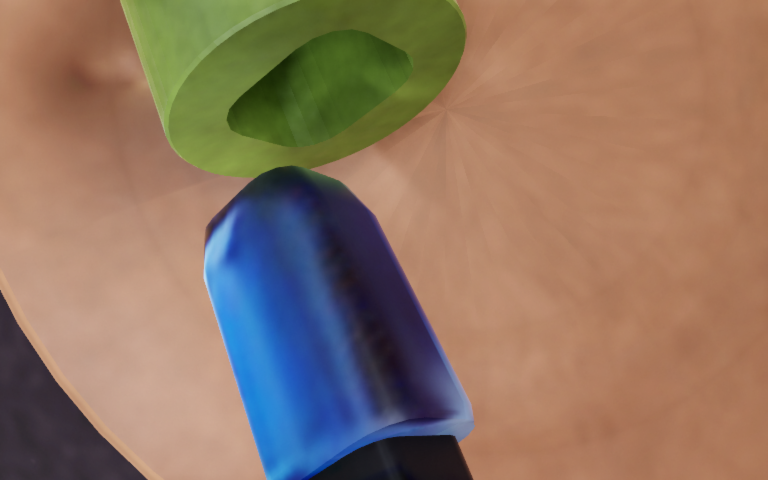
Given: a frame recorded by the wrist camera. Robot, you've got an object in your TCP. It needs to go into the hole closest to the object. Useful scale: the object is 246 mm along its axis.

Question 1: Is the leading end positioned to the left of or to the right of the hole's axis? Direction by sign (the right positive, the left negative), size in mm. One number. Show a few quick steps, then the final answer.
Leading end at (274, 206), hole at (322, 94)
Gap along the axis ≈ 15.5 mm
Pushed straight in, it lands at (243, 123)
Its miss has a component of 84.1 px to the left
Scale that way ≈ 6.2 px/mm
Offset = 84.1 / 6.2 = 13.6 mm
Answer: -13.6
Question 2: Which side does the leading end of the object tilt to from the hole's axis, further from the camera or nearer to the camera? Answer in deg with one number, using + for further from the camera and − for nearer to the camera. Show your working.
If it were straight, the object would be seen about 66° from end-on
It's seen about 56° from end-on
Its tail end leans 66 - 56 = 10° nearer to the camera, so its leading end points further from the camera
Answer: 10
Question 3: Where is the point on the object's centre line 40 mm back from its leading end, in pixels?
(370, 440)
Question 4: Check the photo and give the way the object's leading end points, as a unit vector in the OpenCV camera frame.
[-0.38, -0.79, 0.49]
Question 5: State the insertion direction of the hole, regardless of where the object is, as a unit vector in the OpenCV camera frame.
[-0.37, -0.87, 0.33]
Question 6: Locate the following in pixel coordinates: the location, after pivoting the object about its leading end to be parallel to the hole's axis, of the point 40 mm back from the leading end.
(368, 453)
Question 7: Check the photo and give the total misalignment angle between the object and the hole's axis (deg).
10°
